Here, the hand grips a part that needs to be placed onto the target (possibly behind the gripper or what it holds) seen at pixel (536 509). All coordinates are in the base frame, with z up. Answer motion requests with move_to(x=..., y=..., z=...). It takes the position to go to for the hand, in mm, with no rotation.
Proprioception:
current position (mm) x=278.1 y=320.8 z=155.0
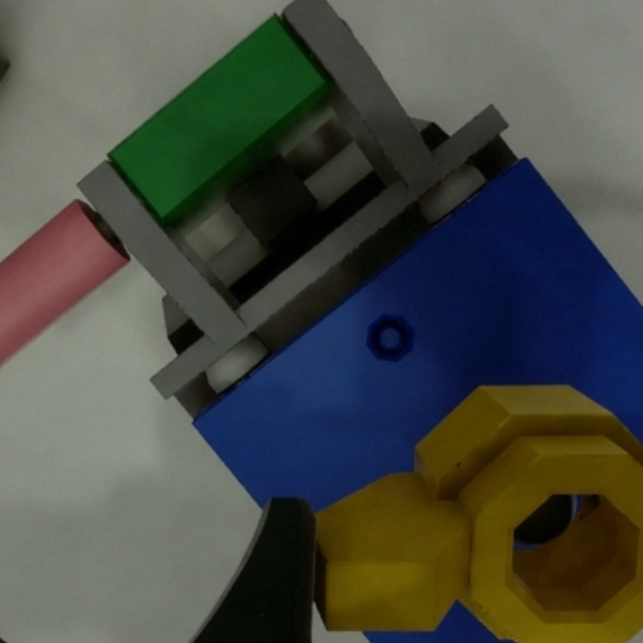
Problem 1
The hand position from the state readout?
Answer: x=278.1 y=320.8 z=155.0
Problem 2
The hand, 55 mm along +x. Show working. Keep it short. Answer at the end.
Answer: Now at x=278.1 y=320.8 z=155.0
Move by x=55.0 y=0.0 z=0.0
x: 278.1 + 55.0 = 333.1
y: 320.8 + 0.0 = 320.8
z: 155.0 + 0.0 = 155.0
Answer: move_to(x=333.1, y=320.8, z=155.0)
